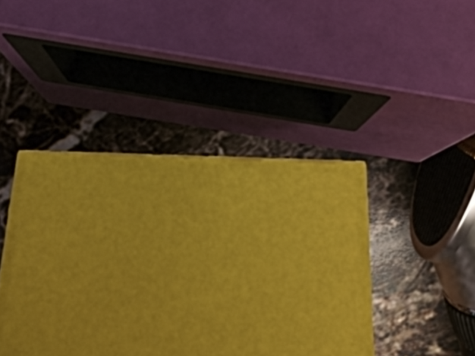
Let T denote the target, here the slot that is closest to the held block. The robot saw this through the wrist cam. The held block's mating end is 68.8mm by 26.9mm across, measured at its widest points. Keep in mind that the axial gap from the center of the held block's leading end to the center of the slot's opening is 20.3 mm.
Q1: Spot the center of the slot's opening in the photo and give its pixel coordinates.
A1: (198, 87)
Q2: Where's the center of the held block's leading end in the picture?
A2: (195, 166)
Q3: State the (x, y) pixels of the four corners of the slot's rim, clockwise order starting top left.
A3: (40, 43), (353, 94), (329, 124), (68, 82)
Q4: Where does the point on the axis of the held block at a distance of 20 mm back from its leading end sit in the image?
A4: (190, 262)
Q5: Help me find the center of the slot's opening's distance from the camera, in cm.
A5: 14.5 cm
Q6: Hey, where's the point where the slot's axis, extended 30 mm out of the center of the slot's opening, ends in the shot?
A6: (174, 212)
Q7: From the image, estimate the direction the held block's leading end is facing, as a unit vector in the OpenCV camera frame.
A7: [0.02, -0.95, 0.32]
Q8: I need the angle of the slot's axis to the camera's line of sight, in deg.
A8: 73
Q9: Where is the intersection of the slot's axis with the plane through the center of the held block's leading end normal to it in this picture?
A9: (182, 170)
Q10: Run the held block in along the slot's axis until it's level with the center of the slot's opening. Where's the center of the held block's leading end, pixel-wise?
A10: (211, 78)
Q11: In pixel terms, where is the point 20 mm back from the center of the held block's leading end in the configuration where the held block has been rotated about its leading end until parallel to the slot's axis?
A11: (178, 261)
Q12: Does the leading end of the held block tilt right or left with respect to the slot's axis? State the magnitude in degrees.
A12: 7° left
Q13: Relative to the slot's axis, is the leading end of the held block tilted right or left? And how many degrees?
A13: 7° left
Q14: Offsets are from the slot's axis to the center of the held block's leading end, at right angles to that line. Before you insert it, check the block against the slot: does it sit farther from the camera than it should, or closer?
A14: Closer
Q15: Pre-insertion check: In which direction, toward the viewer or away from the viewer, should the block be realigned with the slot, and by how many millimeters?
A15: Away from the viewer, 9.3 mm
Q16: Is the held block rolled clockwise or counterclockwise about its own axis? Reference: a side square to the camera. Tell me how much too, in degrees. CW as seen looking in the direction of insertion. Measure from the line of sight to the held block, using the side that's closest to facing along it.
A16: 2° counterclockwise
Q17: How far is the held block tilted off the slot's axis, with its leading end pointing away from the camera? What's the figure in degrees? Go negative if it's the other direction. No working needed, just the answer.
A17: 1
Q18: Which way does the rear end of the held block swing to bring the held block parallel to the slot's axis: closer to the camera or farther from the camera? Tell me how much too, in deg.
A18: 1° farther
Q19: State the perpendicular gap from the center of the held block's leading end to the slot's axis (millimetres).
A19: 9.7
